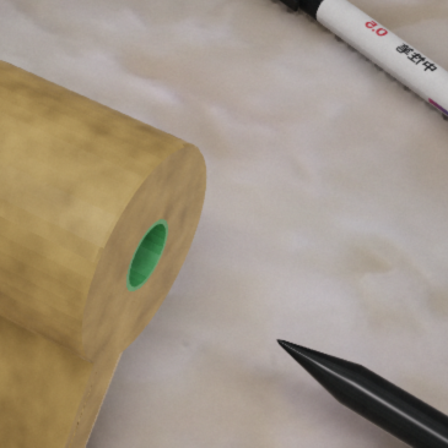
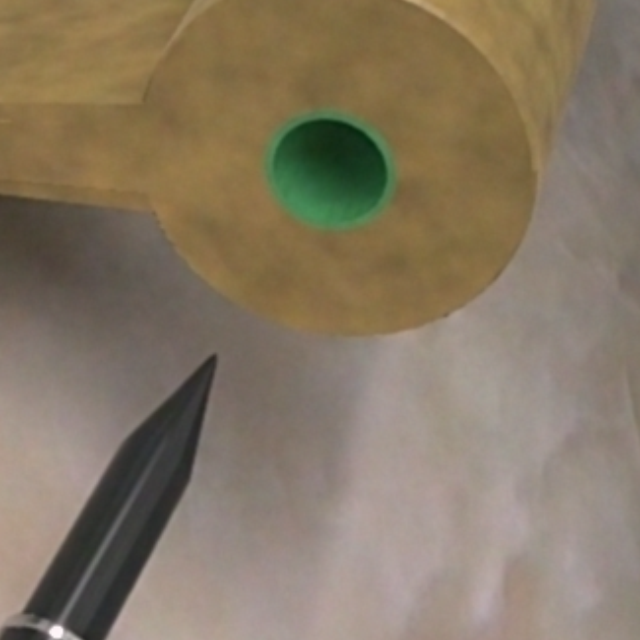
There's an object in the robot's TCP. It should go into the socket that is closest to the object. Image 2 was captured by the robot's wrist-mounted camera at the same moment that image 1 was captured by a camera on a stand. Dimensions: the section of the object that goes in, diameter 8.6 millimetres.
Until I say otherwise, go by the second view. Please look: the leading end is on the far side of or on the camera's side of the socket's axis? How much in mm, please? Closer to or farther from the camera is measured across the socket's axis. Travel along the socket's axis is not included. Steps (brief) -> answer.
The second view: leading end at (216, 353), socket at (329, 171)
The first view: leading end at (276, 339), socket at (147, 255)
Let g be the gap along the axis, d the offset away from the second view's camera, and s the offset to the right in the second view
s ≈ -2.9 mm
In the second view it looks 21.8 mm out along the axis: 0.55 g + 0.84 d + 0.01 s = 21.8
In the first view it looks 28.9 mm out along the axis: 0.94 g + 0.33 d + 0.04 s = 28.9
Solving: g = 28.2 mm, d = 7.5 mm
So: 7.5 mm to the far side
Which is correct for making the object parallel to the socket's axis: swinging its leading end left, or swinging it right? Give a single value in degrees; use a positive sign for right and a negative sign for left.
-3
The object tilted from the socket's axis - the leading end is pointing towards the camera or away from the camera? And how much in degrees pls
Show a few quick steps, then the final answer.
If it were straight, the object would be seen about 39° from end-on
It's seen about 55° from end-on
Its back end leans 55 - 39 = 16° away from the camera, so its leading end points towards the camera
So: 16° towards
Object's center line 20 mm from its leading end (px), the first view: (368, 395)
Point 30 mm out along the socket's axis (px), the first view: (286, 322)
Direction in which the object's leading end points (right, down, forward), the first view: [-0.86, -0.51, 0.10]
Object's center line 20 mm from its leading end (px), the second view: (137, 493)
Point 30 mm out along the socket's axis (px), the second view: (260, 322)
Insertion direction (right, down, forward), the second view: [0.34, -0.68, 0.64]
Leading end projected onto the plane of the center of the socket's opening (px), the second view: (282, 213)
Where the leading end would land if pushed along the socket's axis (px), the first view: (150, 277)
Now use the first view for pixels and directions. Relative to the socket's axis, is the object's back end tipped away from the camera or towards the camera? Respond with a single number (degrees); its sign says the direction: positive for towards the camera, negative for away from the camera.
-15
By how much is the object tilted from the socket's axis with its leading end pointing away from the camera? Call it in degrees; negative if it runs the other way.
-15
